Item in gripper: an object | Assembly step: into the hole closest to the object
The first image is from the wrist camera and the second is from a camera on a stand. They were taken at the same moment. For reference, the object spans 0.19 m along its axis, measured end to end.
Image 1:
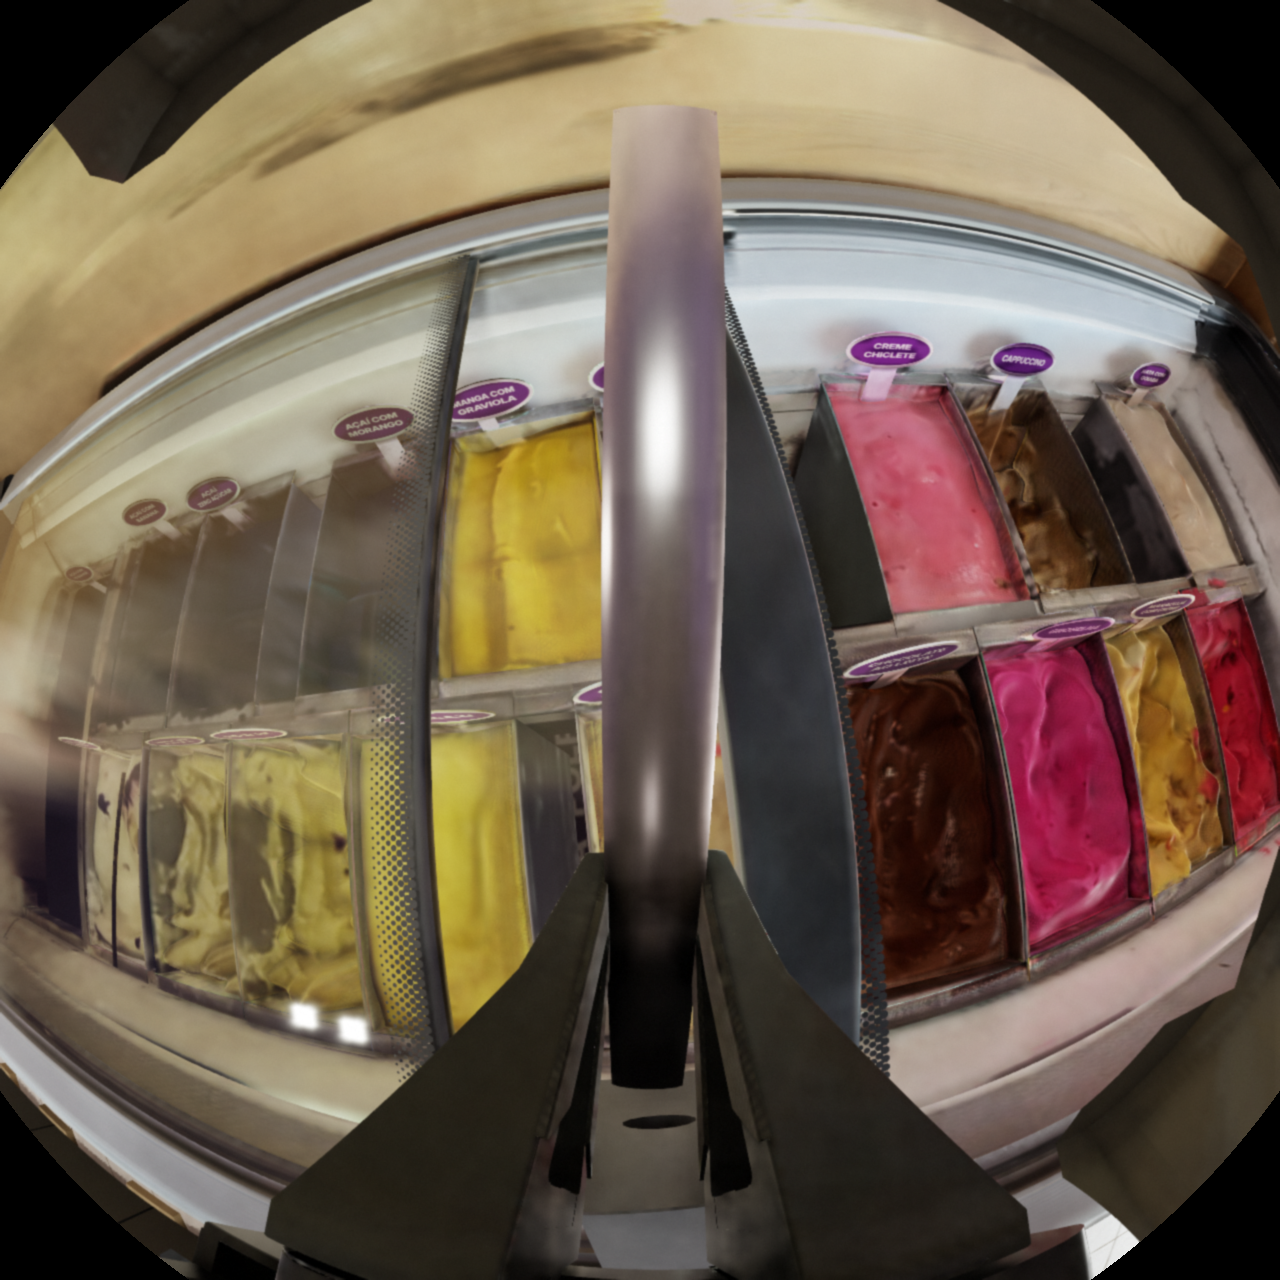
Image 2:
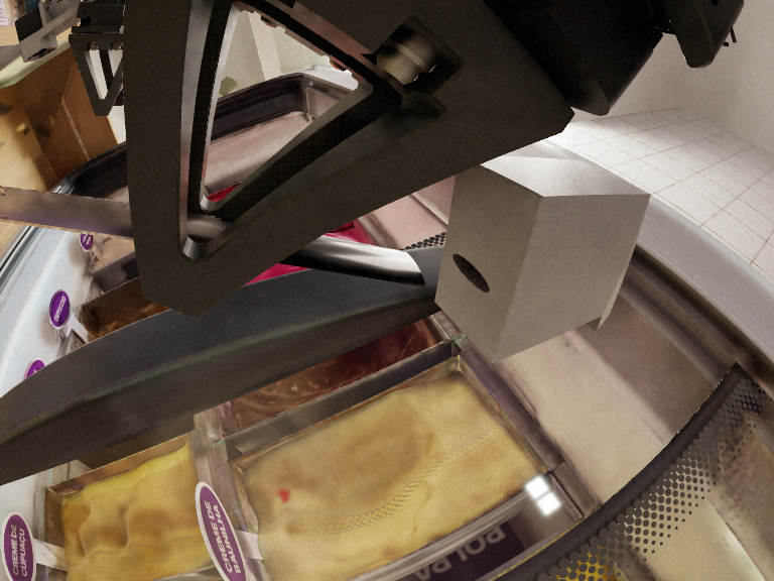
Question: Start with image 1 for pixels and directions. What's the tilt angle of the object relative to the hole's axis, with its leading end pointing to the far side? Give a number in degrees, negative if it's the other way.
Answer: +18
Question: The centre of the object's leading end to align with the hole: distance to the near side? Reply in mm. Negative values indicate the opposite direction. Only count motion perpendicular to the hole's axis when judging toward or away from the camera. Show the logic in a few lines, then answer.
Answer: Image 1: leading end at (647, 1084), hole at (659, 1122)
Image 2: leading end at (413, 268), hole at (470, 272)
Let g be the gap along the axis, d the offset away from image 1's camera, and s the offset to the right in image 1
s ≈ -0.9 mm
In image 1 it looks 10.1 mm out along the axis: 0.69 g + 0.72 d = 10.1
In image 2 it looks -4.1 mm across the axis (down is positive): 0.85 d - 0.52 s = -4.1
Solving: g = 20.2 mm, d = -5.4 mm
=> -5.4
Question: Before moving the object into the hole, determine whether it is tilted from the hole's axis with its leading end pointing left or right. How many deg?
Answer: left, 7 degrees
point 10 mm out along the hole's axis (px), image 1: (653, 1097)
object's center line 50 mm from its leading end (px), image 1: (652, 943)
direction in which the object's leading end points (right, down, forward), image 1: [-0.01, 0.98, 0.21]
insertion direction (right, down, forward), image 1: [0.14, 0.99, -0.08]
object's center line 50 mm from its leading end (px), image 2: (213, 232)
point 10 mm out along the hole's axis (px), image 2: (442, 278)
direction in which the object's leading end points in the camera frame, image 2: [0.89, 0.14, 0.43]
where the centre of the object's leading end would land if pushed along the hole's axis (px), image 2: (474, 256)
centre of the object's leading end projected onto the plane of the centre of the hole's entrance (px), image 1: (658, 1136)
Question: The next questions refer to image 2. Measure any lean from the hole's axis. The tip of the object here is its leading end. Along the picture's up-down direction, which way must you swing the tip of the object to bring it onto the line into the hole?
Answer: Upward
